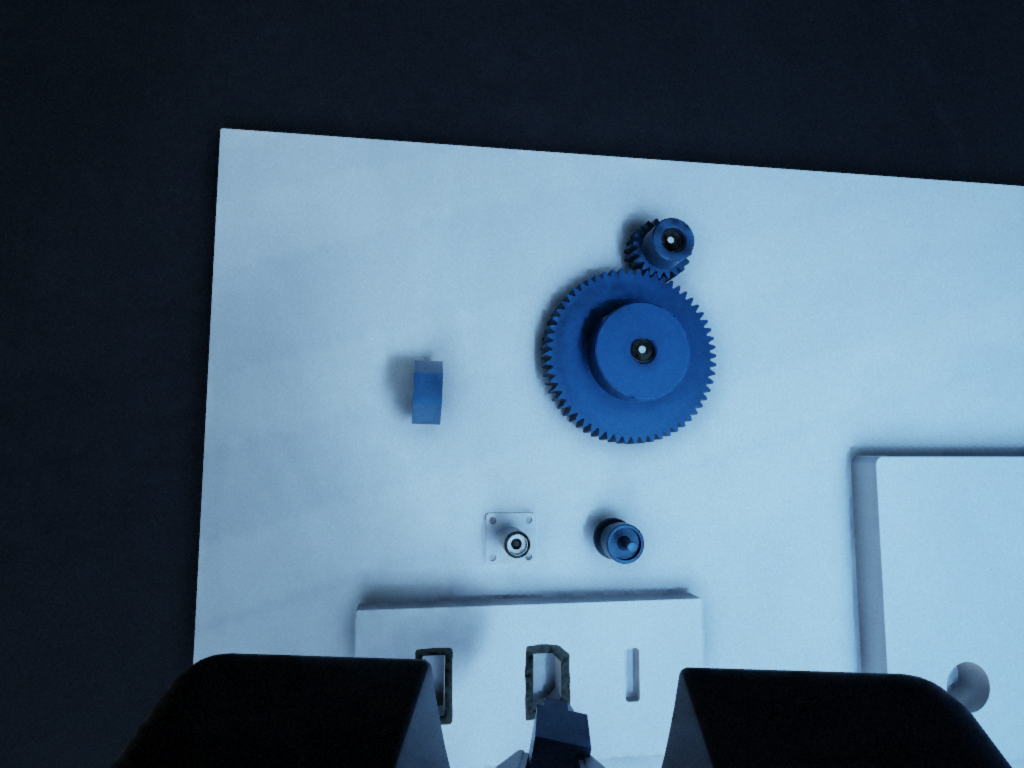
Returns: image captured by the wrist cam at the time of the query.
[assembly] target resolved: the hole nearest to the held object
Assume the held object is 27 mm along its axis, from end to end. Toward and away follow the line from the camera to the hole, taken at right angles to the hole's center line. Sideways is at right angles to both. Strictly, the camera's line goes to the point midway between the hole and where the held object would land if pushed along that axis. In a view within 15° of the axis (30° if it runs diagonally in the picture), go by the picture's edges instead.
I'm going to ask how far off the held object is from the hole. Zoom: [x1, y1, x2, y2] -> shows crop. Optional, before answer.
[430, 548, 650, 768]
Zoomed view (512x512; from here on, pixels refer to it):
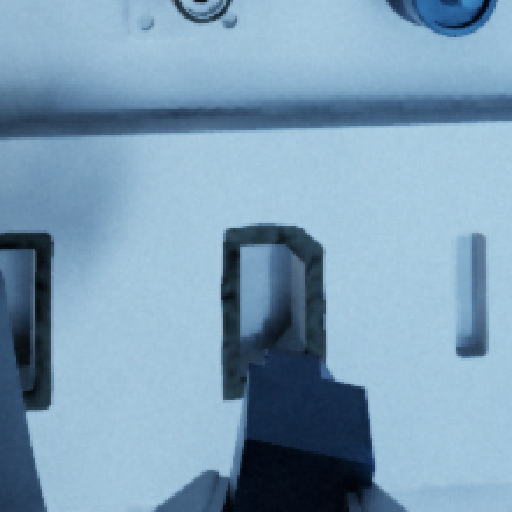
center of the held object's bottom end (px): (289, 431)
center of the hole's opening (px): (274, 311)
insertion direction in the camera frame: [-0.15, 0.10, 0.98]
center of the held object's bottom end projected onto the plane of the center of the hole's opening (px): (215, 279)
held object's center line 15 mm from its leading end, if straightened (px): (322, 497)
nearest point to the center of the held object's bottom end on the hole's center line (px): (365, 471)

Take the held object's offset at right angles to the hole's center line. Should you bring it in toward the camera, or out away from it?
Out away from it

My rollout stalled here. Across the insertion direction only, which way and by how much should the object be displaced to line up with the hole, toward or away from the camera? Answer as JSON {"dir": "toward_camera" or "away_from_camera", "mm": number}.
{"dir": "away_from_camera", "mm": 8.1}

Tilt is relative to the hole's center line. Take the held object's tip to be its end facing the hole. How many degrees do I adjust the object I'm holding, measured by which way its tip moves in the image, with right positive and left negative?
-12°

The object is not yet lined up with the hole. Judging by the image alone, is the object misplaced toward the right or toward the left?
Toward the left
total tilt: 12°
